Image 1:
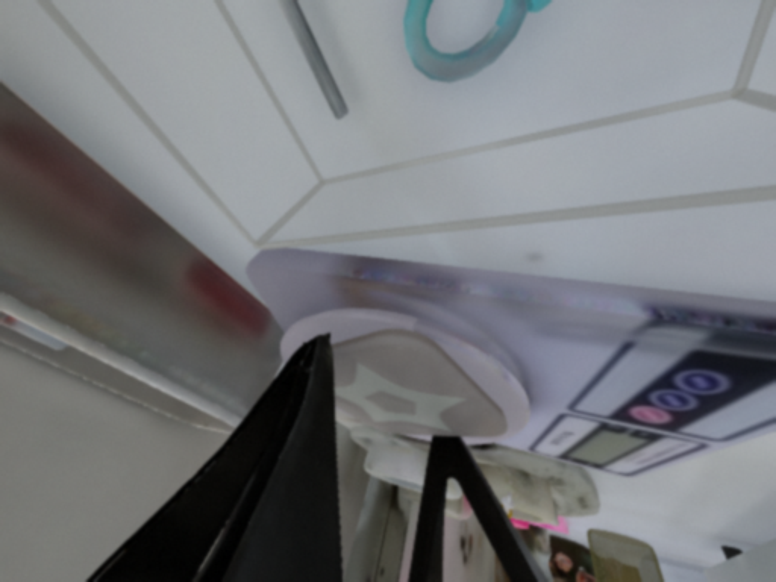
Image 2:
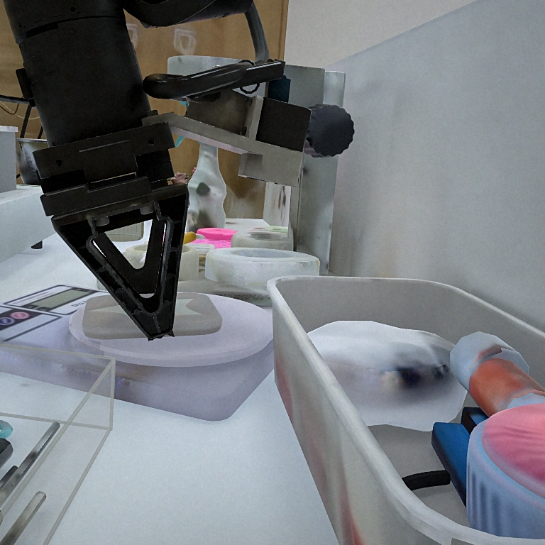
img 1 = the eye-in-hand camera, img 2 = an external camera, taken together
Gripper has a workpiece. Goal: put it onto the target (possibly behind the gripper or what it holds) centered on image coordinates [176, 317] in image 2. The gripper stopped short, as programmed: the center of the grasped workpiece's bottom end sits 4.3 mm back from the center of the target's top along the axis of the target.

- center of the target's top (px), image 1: x=391, y=397
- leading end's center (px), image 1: x=394, y=388
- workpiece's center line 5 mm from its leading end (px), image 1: x=392, y=400
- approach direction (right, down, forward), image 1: [0.27, -0.69, 0.67]
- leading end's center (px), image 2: x=151, y=318
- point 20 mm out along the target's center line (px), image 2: x=177, y=285
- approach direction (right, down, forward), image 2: [-0.07, 0.97, 0.22]
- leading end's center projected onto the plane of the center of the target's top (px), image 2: x=151, y=325
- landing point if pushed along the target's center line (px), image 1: x=397, y=379

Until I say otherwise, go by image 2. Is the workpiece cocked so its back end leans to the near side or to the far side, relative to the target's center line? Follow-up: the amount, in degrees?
2 degrees to the far side

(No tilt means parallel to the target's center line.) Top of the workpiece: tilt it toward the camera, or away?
Toward

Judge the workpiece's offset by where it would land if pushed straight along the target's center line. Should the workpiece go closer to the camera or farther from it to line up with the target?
Farther

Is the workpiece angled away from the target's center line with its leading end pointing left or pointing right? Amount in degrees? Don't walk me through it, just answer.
2 degrees right

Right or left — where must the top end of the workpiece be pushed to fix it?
It must be pushed to the right.
